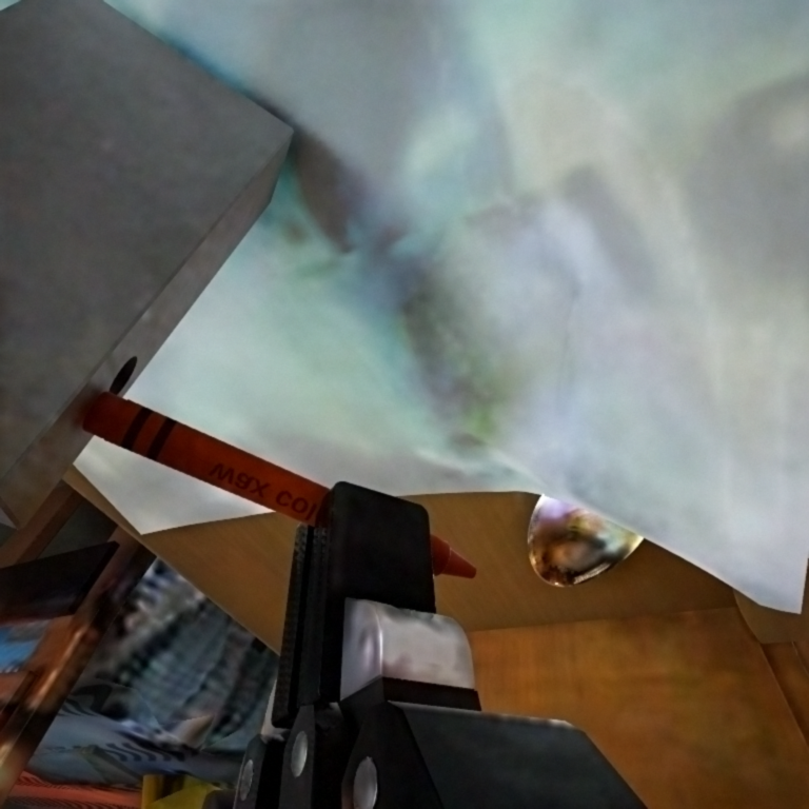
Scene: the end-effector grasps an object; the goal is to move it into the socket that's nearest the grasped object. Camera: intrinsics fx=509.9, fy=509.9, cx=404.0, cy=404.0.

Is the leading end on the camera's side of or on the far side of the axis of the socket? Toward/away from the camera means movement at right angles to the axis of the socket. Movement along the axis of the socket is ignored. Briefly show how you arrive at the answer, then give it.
Leading end at (93, 409), socket at (122, 378)
Gap along the axis ≈ 0.4 mm
Pushed straight in, it lands at (91, 408)
Its miss has a component of 9.9 px towards the camera
Scale that way ≈ 1.41 px/mm
Offset = 9.9 / 1.41 = 7.0 mm
Answer: camera's side
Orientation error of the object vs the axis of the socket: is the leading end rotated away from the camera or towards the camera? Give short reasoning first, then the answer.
If it were straight, the object would be seen about 77° from end-on
It's seen about 79° from end-on
Its back end leans 79 - 77 = 2° away from the camera, so its leading end points towards the camera
Answer: towards
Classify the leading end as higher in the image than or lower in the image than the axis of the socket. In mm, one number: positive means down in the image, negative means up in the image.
7.3
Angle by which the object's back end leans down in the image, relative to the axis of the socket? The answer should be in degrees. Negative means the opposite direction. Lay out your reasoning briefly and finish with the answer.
Leading end at (93, 409)
50 mm back along its center line: (345, 518)
If it were straight, that would be at (343, 529)
The difference has a component of 10.5 px up in the image
At about 5.14 px/mm, that's 10.5 / 5.14 = 2.0 mm
Its back end leans asin(2.0 / 50) = 2° that way, so its leading end points down in the image
Answer: -2
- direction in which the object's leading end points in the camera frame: [-0.85, -0.44, -0.29]
